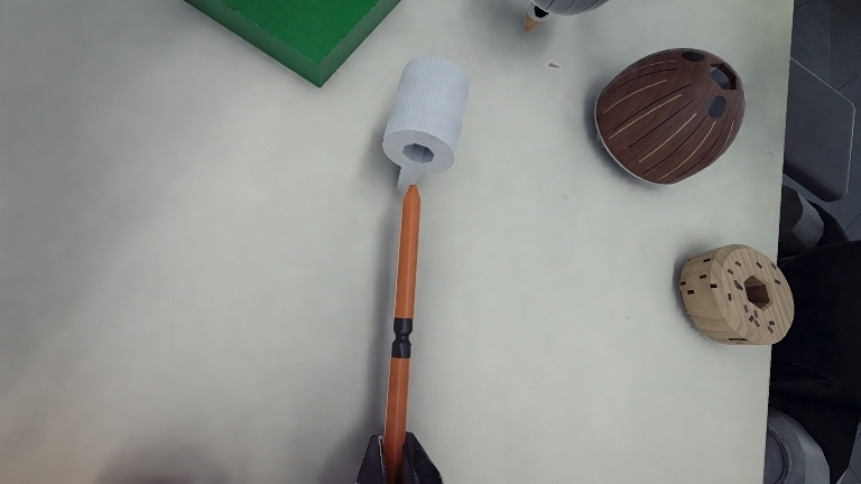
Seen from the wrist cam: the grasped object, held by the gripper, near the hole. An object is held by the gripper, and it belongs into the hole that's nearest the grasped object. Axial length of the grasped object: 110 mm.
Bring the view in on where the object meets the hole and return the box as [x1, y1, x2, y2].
[340, 70, 510, 240]
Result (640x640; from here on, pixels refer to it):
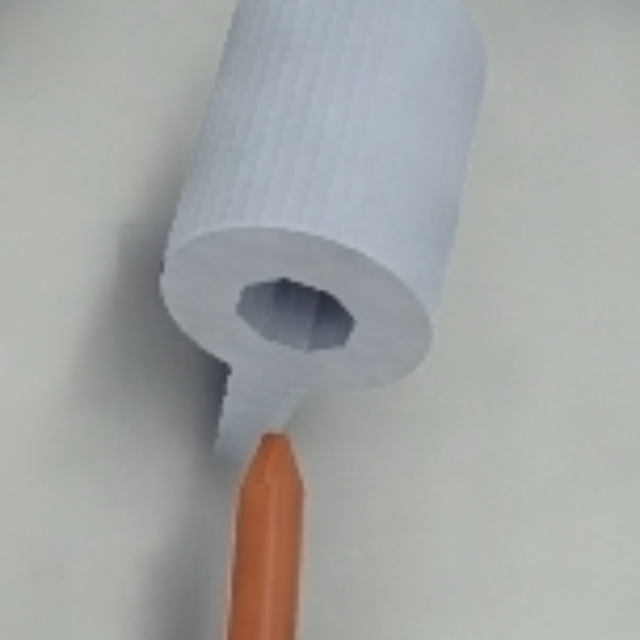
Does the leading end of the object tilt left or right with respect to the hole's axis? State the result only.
left
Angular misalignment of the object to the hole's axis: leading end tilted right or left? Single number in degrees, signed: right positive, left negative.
-9
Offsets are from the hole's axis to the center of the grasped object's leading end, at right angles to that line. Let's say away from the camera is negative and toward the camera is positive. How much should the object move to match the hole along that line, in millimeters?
+6.3 mm
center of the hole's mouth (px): (295, 316)
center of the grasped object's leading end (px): (275, 436)
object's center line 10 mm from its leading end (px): (268, 532)
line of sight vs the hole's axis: 58°
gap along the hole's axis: 9.9 mm
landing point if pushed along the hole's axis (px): (295, 351)
